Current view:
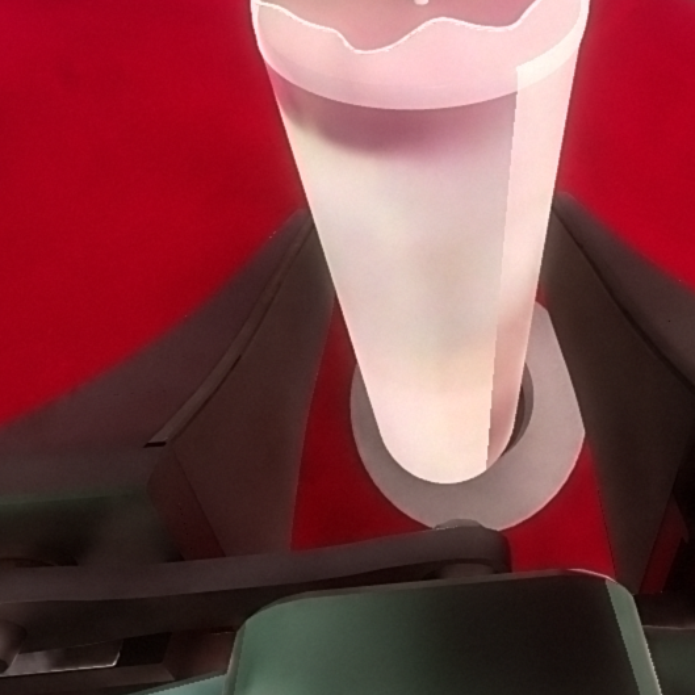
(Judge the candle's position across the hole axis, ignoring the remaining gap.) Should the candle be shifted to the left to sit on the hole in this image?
No
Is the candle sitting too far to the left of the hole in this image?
Yes
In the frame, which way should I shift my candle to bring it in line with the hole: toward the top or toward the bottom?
top
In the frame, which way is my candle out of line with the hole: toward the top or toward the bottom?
bottom
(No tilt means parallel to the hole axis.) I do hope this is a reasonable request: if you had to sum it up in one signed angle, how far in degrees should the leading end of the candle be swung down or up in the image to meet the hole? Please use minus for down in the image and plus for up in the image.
+14.3°
